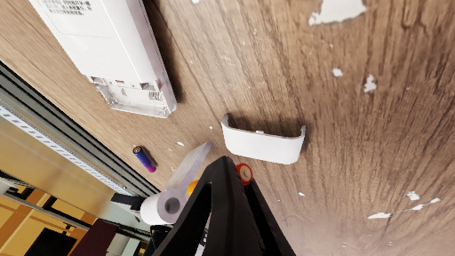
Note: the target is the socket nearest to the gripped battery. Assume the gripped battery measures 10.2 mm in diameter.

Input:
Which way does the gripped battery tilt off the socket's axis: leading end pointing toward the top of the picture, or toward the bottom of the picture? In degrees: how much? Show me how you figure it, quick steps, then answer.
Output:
Leading end at (194, 190)
30 mm back along its center line: (226, 179)
If it were straight, that would be at (222, 182)
The difference has a component of 1.6 px toward the top of the picture
At about 2.05 px/mm, that's 1.6 / 2.05 = 0.8 mm
Its back end leans asin(0.8 / 30) = 2° that way, so its leading end points toward the bottom of the picture
=> down, 2 degrees
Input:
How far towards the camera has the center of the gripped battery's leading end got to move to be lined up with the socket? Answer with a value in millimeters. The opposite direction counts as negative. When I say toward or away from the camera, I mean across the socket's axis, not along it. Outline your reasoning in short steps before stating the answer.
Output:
Leading end at (194, 190), socket at (172, 205)
Gap along the axis ≈ 32.4 mm
Pushed straight in, it lands at (172, 196)
Its miss has a component of 1.7 px further from the camera
Scale that way ≈ 1.38 px/mm
Offset = 1.7 / 1.38 = 1.2 mm
=> +1.2
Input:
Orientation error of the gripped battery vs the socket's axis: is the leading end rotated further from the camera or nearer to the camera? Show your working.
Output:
If it were straight, the gripped battery would be seen about 28° from end-on
It's seen about 35° from end-on
Its back end leans 35 - 28 = 7° further from the camera, so its leading end points nearer to the camera
=> nearer
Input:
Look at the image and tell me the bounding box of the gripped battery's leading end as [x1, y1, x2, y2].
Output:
[186, 181, 201, 199]
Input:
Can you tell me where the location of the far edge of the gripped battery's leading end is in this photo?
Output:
(201, 188)
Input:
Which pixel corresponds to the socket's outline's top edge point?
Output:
(171, 197)
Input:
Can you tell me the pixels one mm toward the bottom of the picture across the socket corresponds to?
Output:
1.5
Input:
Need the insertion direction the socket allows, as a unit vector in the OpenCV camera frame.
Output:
[-0.58, 0.35, 0.74]
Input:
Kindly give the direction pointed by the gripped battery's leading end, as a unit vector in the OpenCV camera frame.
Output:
[-0.65, 0.37, 0.66]
